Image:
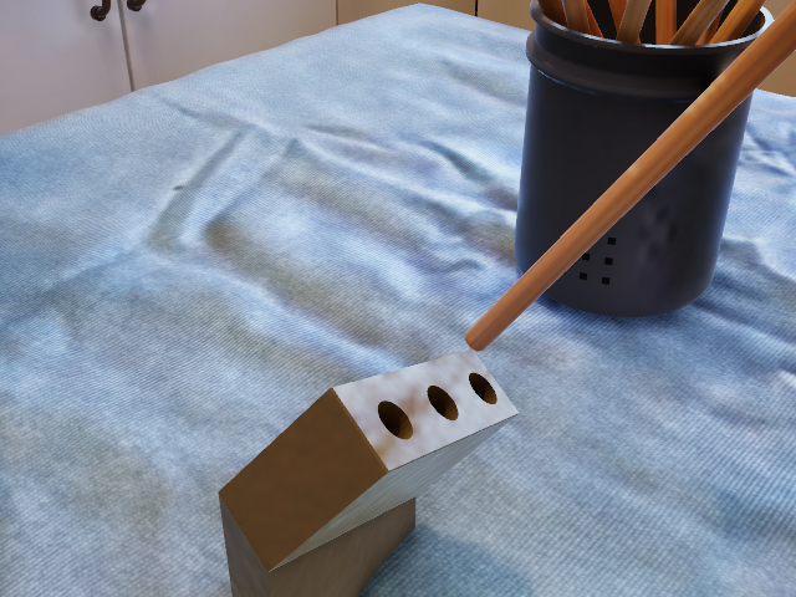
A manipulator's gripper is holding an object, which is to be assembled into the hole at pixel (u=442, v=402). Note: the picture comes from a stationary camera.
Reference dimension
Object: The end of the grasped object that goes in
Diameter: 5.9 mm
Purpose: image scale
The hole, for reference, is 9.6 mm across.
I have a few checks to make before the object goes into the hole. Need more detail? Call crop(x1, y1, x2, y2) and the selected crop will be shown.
crop(400, 270, 600, 470)
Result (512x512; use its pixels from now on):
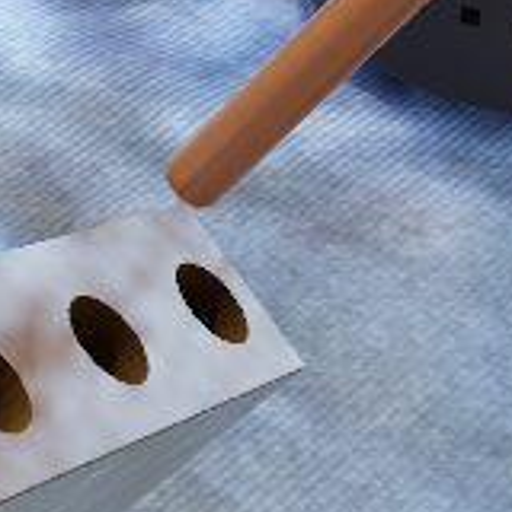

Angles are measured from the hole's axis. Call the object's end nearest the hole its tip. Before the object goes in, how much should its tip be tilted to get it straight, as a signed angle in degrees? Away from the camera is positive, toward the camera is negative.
+8.0°

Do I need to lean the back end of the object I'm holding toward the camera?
Yes.

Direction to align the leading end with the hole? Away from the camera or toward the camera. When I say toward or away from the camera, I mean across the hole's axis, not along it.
Toward

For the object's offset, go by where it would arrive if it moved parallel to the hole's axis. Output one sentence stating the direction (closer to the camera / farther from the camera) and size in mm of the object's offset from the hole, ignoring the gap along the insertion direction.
The object is 6.2 mm farther from the camera.

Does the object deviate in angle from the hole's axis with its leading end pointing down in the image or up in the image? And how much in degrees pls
Down, 3.5 degrees

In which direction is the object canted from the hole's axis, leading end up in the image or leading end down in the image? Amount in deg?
Down, 3.5 degrees
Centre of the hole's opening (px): x=109, y=340
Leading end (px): x=181, y=193
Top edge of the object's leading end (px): x=158, y=170
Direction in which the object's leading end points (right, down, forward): [-0.66, 0.69, 0.30]
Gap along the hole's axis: 11.8 mm
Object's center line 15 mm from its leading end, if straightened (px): x=301, y=89
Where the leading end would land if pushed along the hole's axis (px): x=91, y=270
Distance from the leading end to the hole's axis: 8.4 mm
